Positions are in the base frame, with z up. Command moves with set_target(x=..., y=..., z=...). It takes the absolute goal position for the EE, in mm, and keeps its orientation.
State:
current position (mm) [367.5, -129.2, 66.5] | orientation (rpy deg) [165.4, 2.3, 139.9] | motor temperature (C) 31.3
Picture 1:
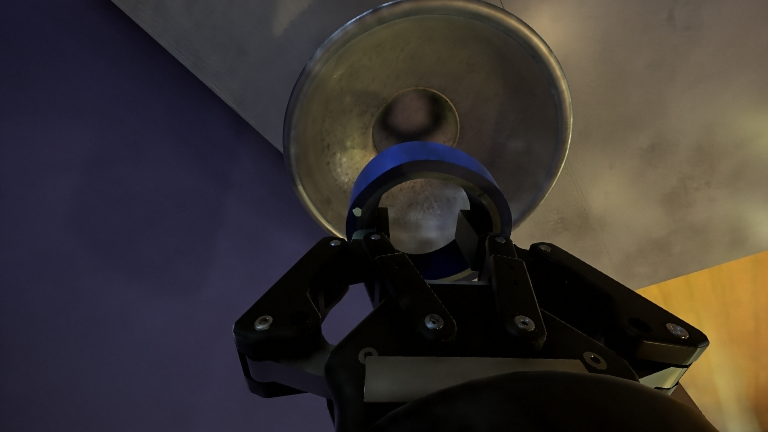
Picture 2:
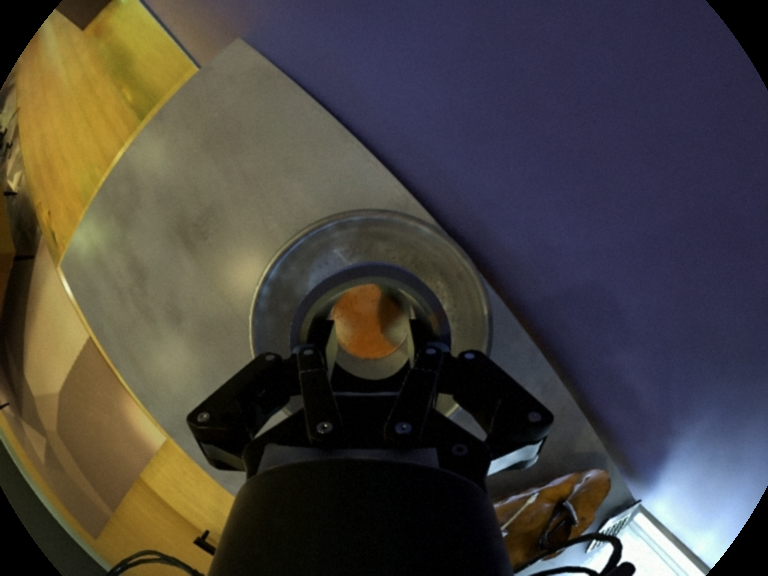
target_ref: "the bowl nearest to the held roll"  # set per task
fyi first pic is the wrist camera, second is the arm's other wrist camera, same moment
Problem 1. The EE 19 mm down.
set_target(x=367.5, y=-129.2, z=47.5)
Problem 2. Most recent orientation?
[165.4, 2.3, 139.9]
